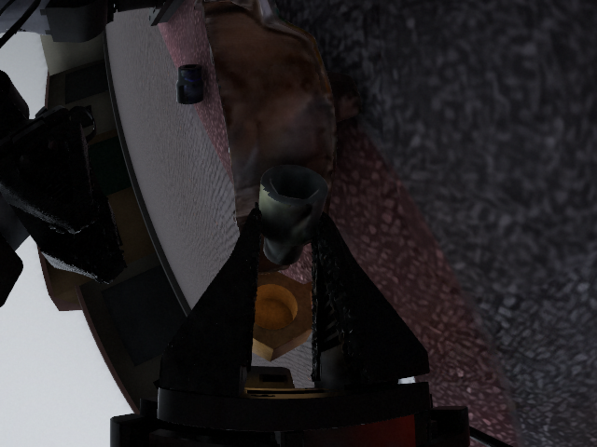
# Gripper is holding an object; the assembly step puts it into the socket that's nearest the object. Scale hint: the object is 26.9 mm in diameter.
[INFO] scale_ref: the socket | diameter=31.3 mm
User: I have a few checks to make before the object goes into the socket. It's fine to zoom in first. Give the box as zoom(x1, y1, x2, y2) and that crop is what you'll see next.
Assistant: zoom(160, 160, 420, 420)
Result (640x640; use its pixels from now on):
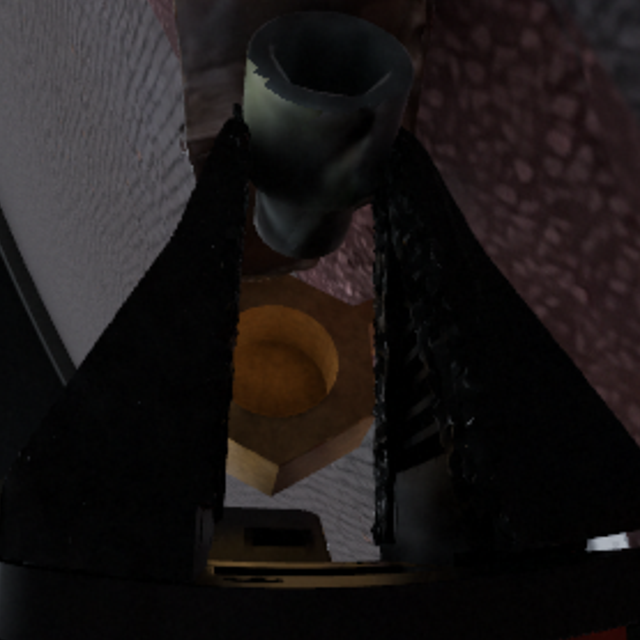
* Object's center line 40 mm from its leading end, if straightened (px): (329, 69)
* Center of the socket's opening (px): (275, 358)
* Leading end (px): (301, 222)
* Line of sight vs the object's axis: 39°
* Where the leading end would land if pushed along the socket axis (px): (283, 326)
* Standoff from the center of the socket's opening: 4.3 cm
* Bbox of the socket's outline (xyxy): [211, 305, 338, 416]
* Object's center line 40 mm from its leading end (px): (329, 67)
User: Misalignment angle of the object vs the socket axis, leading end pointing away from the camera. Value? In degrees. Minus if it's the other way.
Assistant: -1
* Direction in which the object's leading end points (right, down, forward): [-0.15, 0.70, 0.70]
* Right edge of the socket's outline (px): (338, 369)
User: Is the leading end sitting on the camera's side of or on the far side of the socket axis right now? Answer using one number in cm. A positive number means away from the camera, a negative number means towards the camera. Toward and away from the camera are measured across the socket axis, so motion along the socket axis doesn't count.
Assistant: +1.0
